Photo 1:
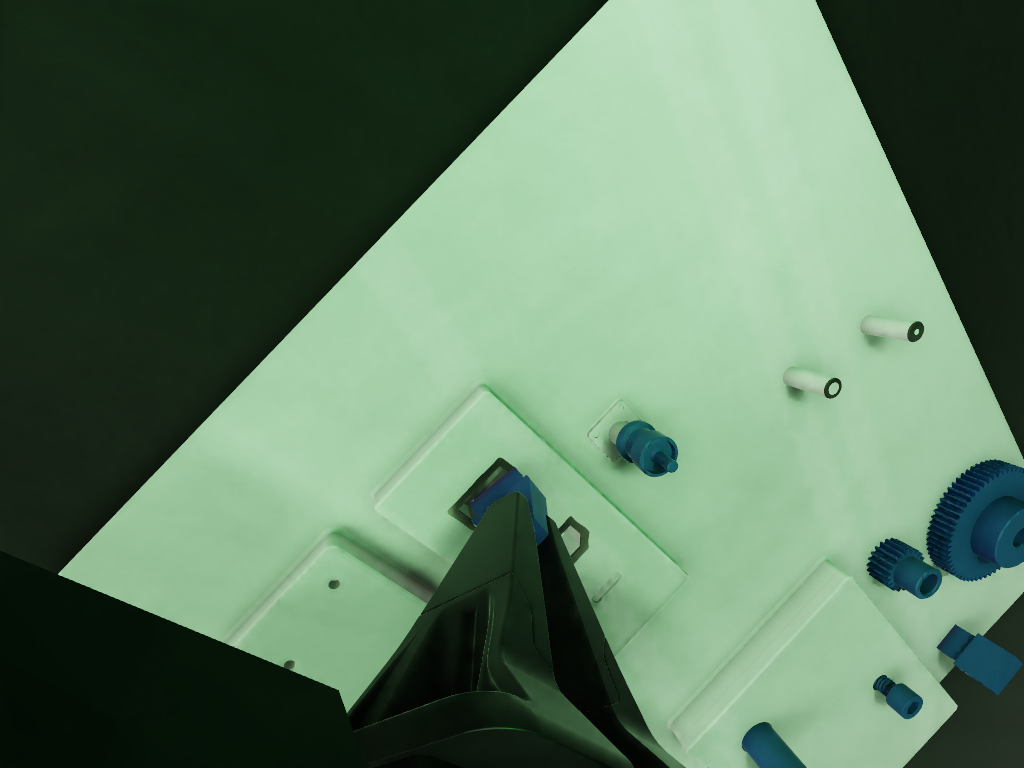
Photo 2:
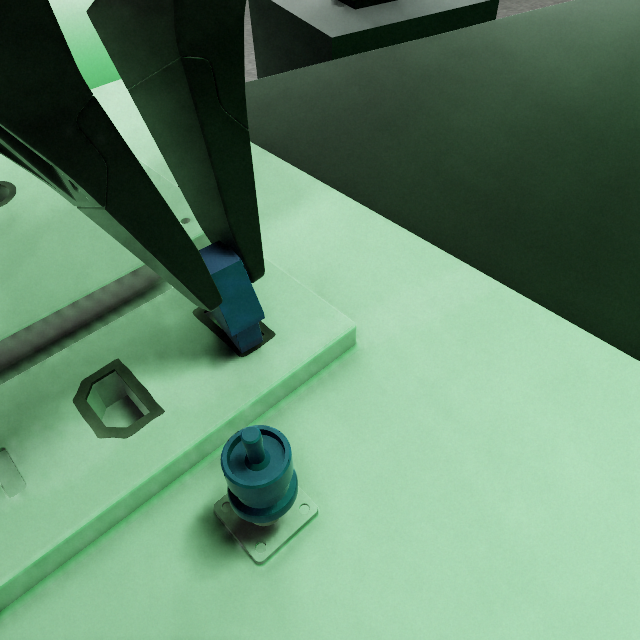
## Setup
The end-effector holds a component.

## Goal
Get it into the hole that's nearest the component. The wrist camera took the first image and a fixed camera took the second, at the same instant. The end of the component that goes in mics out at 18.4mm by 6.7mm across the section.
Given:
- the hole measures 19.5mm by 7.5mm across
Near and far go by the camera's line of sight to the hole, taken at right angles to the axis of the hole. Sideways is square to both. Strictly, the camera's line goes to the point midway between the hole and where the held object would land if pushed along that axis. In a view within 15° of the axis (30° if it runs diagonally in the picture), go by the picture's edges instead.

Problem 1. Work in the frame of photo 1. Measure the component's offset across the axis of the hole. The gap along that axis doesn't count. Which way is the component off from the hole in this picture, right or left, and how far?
Right, 3.5 mm

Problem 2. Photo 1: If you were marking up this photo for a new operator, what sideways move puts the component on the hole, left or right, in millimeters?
Left, 3.5 mm

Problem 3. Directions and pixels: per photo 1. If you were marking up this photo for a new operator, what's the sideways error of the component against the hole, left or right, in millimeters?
Right, 3.5 mm

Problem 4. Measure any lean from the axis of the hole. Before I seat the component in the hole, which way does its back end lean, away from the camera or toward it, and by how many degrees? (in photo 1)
Away from the camera, by 4 degrees.

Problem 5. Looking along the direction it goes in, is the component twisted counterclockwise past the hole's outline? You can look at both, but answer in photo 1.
No.
